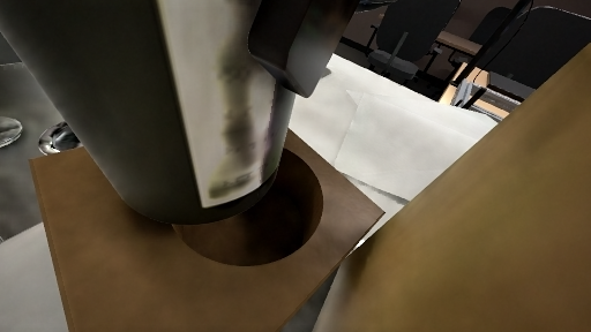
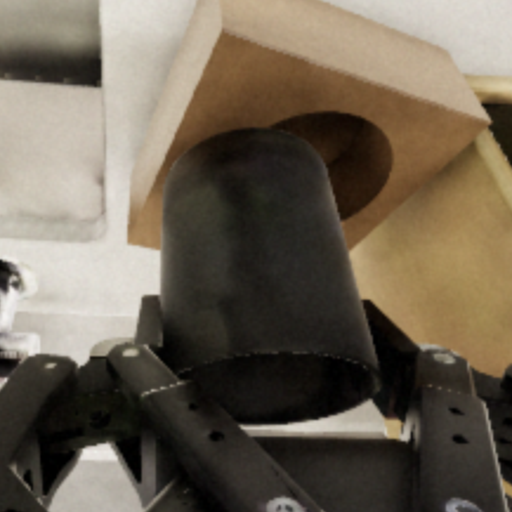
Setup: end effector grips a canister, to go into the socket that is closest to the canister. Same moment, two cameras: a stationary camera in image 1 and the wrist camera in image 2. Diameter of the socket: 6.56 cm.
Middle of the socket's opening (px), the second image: [303, 182]
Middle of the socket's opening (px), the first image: [253, 187]
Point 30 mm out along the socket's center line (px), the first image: [260, 135]
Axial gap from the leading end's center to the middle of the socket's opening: 1.9 mm
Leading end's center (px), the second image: [242, 189]
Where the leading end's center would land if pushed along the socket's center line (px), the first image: [206, 164]
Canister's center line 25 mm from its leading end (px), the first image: [200, 114]
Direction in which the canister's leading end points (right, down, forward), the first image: [-0.22, 0.67, 0.71]
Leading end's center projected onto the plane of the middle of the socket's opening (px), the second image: [242, 186]
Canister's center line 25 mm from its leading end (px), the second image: [248, 239]
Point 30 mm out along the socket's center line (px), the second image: [318, 241]
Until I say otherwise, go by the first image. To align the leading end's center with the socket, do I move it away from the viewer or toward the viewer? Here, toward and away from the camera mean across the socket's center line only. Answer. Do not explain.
Toward
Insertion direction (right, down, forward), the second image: [0.00, -0.82, 0.57]
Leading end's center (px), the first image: [206, 161]
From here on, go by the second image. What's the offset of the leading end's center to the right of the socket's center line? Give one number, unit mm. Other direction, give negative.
-23.6
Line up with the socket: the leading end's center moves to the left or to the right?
Right
